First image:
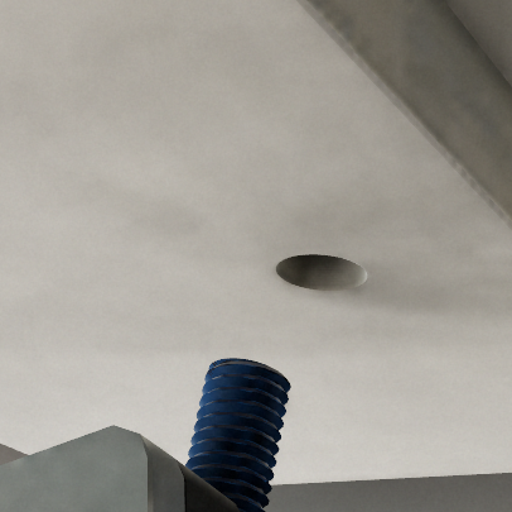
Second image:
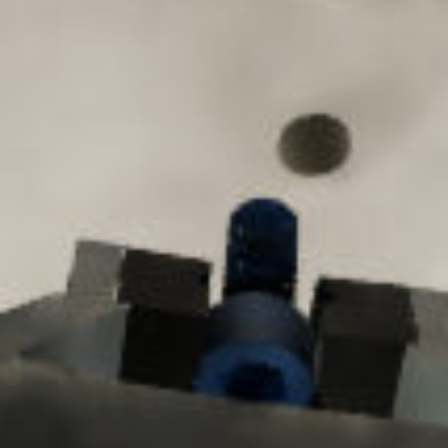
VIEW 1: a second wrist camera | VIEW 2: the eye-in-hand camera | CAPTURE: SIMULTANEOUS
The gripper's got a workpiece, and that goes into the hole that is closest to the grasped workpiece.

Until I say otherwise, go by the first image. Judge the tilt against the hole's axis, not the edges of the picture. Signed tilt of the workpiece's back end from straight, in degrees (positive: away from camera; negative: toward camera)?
-5.8°
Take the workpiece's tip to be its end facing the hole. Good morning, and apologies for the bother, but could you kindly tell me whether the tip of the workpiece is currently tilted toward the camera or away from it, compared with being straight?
Away
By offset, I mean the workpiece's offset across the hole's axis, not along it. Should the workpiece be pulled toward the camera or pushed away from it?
pushed
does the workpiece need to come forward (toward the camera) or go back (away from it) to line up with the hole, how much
back, 4.5 mm
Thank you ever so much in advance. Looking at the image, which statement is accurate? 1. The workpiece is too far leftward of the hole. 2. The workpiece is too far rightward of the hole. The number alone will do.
1
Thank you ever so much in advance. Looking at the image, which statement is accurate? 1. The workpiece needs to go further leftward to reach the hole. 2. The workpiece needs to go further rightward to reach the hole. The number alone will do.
2
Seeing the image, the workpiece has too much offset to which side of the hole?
The left
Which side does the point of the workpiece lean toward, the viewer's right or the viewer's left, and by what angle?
The viewer's right, 4.9°
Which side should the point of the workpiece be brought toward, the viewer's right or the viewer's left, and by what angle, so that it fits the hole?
The viewer's left, 4.9°
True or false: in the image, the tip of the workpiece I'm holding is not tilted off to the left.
True
